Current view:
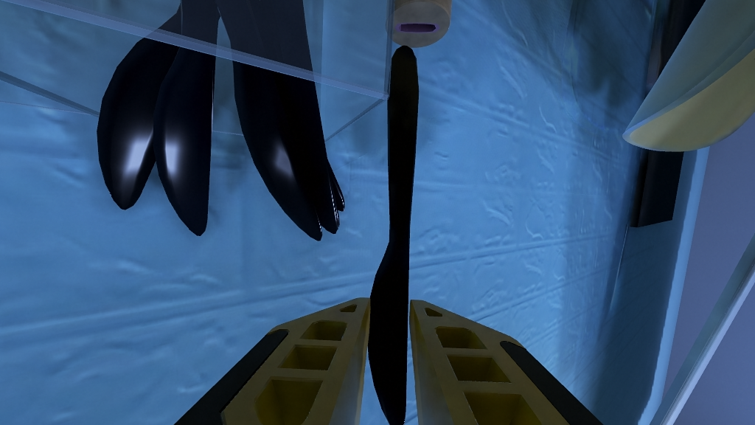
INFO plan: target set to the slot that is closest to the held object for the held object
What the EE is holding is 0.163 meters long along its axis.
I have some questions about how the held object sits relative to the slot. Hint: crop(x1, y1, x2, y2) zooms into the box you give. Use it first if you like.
crop(300, 0, 510, 210)
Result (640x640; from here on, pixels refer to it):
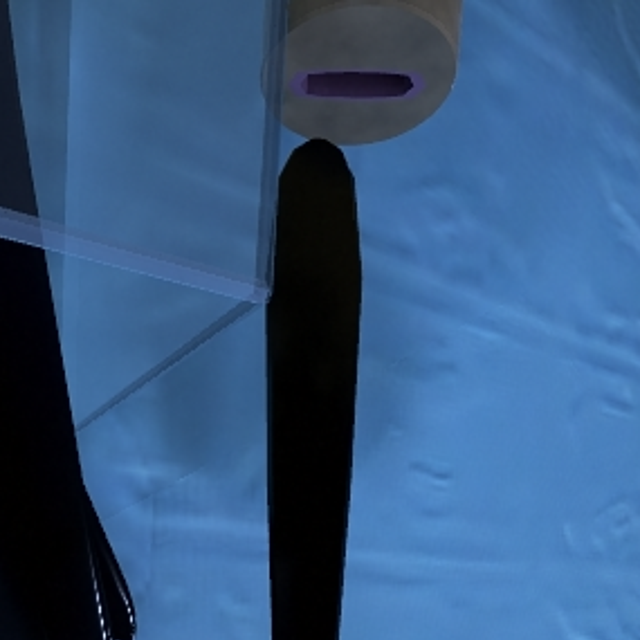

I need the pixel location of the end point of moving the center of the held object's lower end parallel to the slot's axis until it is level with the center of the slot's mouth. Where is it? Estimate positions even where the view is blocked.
(321, 88)

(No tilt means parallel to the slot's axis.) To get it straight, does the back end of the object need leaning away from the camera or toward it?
Away from the camera

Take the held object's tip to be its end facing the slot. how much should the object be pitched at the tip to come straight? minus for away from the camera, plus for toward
+9°

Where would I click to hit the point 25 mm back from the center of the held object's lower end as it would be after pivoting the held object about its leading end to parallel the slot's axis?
(309, 323)

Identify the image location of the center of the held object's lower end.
(318, 145)

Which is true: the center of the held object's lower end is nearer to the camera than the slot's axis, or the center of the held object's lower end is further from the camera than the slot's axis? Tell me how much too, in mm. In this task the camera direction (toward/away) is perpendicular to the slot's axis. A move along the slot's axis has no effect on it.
0 mm

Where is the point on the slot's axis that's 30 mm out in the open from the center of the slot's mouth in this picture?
(344, 303)

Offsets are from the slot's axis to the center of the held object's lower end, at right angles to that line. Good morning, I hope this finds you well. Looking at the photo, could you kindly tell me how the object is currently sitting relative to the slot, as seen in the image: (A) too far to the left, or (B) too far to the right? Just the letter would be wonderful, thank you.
A

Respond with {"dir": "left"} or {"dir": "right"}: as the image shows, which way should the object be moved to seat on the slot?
{"dir": "right"}

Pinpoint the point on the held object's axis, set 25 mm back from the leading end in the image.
(309, 311)

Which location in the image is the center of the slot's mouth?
(356, 85)
